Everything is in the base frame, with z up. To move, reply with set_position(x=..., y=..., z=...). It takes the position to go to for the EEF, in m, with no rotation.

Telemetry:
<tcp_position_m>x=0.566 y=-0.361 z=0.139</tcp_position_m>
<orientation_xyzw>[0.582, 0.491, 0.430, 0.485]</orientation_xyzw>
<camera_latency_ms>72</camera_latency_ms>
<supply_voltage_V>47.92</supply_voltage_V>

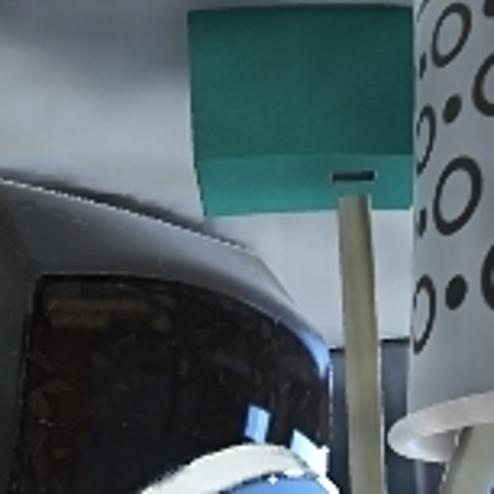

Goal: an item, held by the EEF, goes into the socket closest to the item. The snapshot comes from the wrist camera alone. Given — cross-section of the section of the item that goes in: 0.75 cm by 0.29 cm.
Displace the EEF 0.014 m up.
set_position(x=0.566, y=-0.361, z=0.153)

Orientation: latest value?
[0.582, 0.491, 0.430, 0.485]
